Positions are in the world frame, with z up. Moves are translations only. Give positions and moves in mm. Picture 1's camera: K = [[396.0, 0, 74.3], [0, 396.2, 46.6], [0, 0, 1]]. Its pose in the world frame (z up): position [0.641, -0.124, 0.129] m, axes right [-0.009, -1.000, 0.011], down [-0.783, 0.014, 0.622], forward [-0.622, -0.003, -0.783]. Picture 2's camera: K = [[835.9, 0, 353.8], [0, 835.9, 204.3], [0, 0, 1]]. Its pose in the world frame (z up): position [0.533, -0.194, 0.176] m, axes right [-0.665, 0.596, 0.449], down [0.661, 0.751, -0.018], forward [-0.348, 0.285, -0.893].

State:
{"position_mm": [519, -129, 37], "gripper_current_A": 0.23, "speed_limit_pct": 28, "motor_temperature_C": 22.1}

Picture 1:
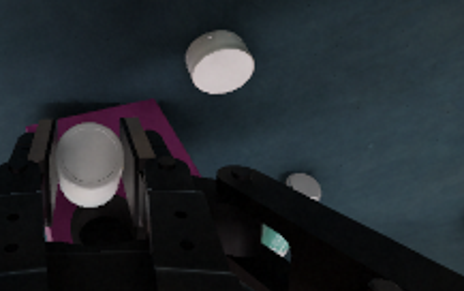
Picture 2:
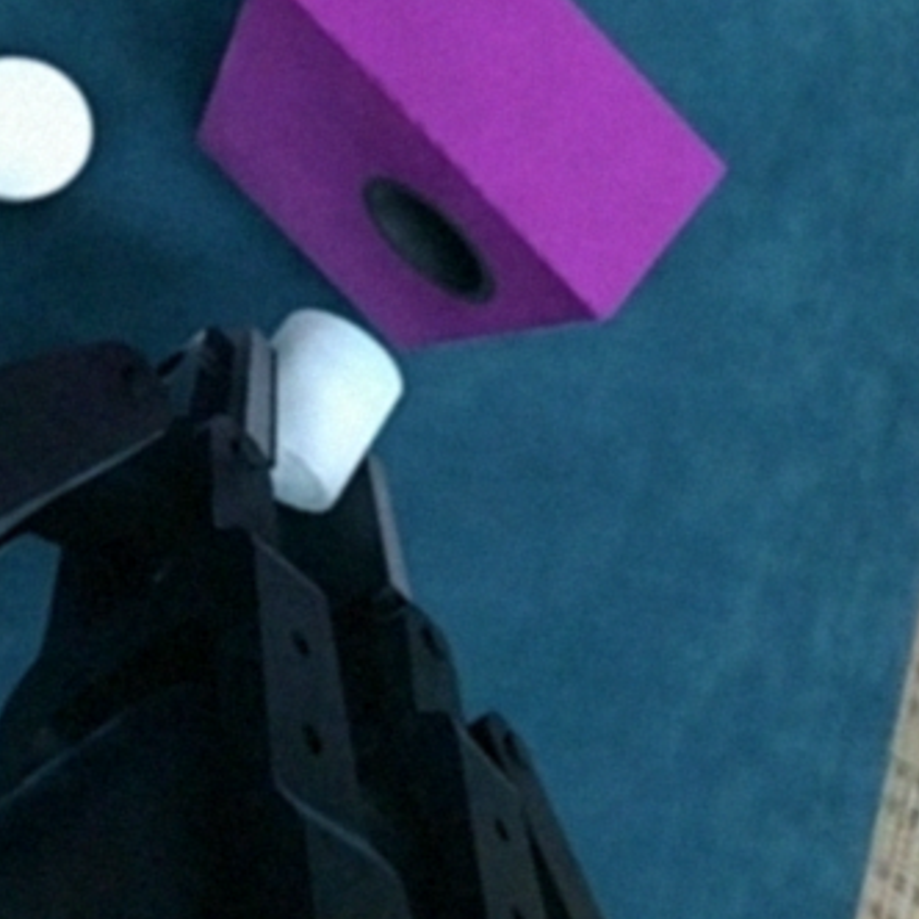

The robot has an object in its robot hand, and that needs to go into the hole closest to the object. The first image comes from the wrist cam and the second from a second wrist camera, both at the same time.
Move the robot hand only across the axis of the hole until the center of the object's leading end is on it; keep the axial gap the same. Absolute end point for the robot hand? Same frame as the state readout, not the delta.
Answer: [519, -137, 47]
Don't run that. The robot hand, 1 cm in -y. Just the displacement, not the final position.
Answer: [0, -10, 0]
